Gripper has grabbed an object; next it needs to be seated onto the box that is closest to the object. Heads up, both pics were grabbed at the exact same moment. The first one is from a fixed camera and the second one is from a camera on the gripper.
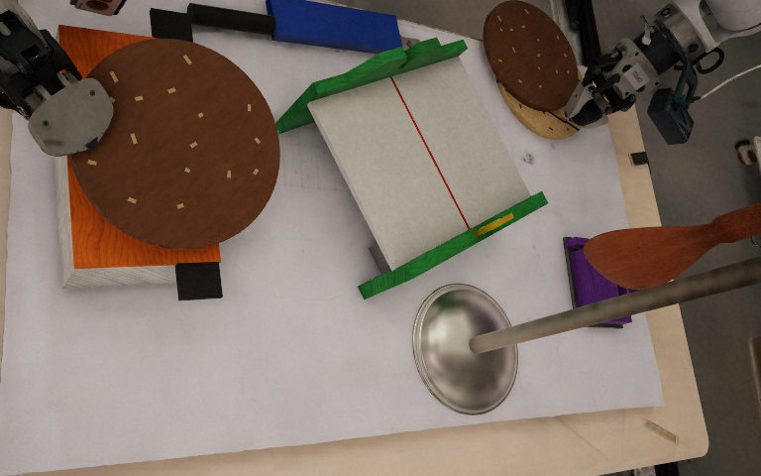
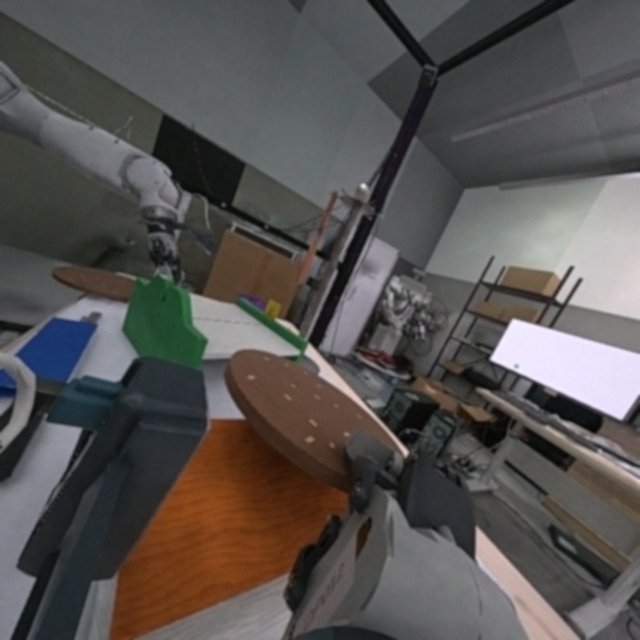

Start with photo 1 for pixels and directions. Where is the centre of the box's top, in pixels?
(140, 144)
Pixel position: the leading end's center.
(180, 145)
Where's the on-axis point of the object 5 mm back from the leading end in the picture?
(182, 144)
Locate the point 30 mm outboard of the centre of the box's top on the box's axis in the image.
(149, 130)
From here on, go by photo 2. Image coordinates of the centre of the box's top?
(295, 468)
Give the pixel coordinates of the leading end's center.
(315, 411)
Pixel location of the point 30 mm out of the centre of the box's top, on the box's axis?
(309, 437)
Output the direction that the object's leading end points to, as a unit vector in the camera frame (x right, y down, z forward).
[-0.53, 0.85, 0.02]
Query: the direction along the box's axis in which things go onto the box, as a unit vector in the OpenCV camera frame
[-0.40, 0.90, 0.17]
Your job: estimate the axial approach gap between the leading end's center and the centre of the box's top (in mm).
37
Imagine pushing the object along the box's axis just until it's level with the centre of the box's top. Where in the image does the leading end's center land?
(299, 446)
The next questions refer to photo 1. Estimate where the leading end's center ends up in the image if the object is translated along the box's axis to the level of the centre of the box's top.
(168, 162)
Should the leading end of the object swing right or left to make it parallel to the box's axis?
Right
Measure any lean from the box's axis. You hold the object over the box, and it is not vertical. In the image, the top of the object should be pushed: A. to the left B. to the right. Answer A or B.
A
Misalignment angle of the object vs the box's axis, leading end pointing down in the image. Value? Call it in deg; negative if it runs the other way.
-11
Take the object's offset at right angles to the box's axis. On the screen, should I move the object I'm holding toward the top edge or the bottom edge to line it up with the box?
top
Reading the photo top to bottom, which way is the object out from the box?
Toward the bottom
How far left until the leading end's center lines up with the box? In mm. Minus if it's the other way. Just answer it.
24
